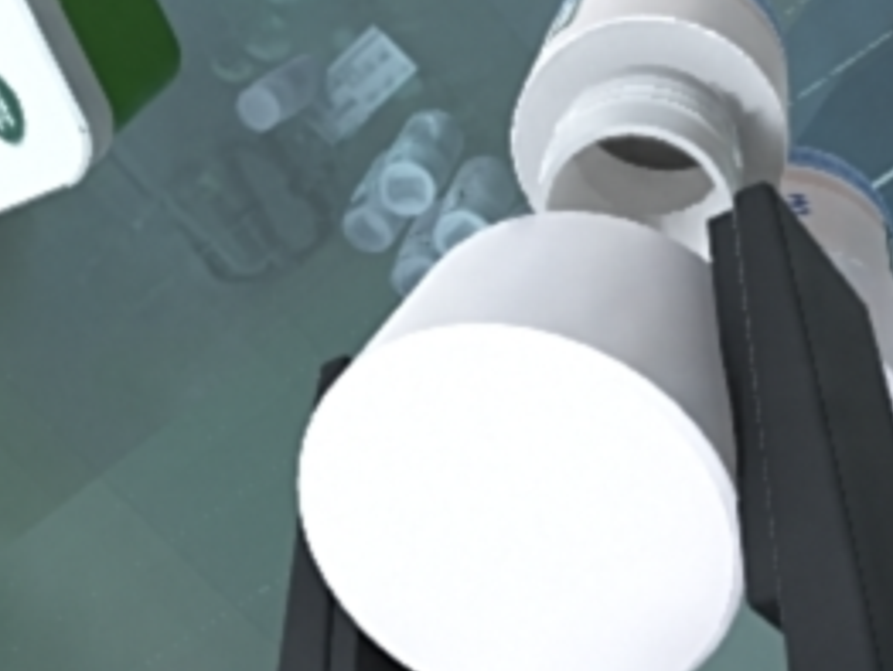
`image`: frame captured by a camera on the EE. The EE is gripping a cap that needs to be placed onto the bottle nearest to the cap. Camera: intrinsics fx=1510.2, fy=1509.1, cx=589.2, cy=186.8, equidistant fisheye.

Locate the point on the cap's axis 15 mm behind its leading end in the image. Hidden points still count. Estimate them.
(547, 472)
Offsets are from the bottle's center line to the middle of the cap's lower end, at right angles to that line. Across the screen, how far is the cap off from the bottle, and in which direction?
0.7 mm to the left
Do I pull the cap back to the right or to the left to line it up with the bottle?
right
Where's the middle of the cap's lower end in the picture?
(587, 397)
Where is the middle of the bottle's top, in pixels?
(634, 216)
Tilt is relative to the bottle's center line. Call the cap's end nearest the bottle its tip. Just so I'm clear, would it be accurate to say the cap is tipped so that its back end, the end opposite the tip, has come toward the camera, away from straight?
Yes
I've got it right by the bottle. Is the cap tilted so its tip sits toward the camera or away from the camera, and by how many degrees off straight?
Tip away from the camera, 2°
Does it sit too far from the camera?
No.
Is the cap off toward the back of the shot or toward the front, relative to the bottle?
Toward the front
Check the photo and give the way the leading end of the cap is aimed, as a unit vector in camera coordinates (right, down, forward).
[0.24, -0.34, 0.91]
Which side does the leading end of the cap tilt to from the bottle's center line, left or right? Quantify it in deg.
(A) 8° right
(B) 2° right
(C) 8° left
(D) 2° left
A
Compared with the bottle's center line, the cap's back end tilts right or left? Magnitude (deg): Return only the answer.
8° left
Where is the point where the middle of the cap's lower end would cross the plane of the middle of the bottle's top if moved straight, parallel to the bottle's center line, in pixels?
(633, 194)
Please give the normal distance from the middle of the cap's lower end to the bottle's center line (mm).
3.3
